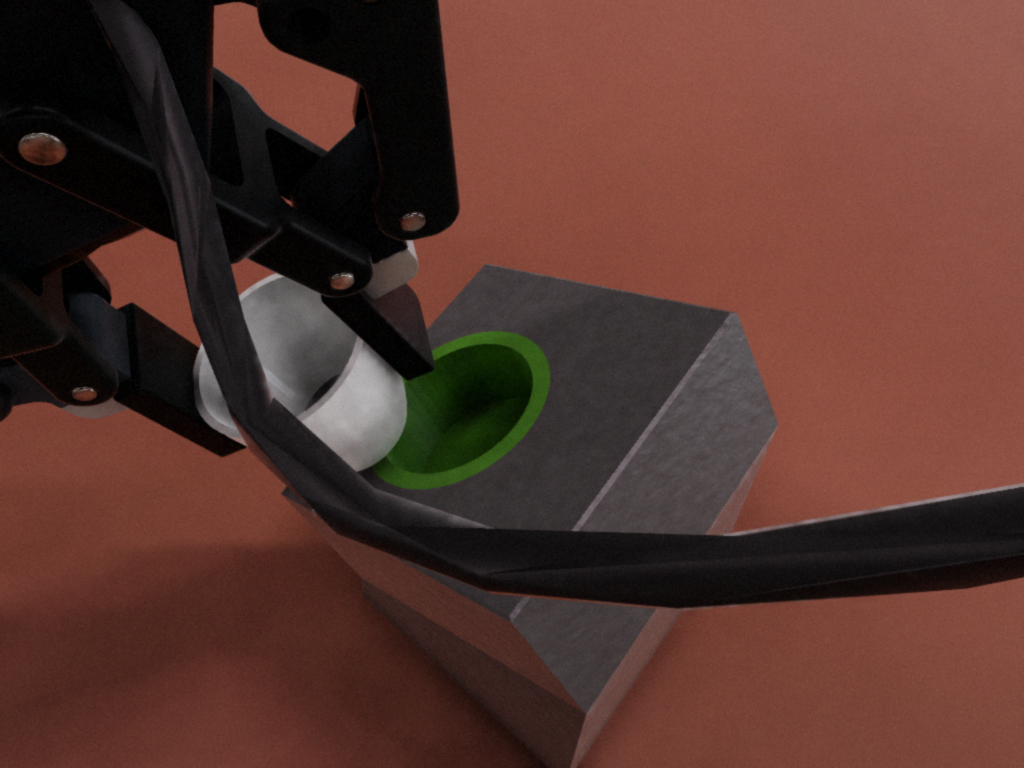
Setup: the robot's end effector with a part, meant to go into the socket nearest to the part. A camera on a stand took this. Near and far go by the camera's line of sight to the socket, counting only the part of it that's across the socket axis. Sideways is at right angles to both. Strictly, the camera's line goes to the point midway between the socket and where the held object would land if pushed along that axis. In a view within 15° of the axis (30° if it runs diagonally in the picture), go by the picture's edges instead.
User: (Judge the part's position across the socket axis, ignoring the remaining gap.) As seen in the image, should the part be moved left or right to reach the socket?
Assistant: Right

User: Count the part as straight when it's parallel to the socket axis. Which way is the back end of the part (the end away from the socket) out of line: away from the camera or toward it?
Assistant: Toward it
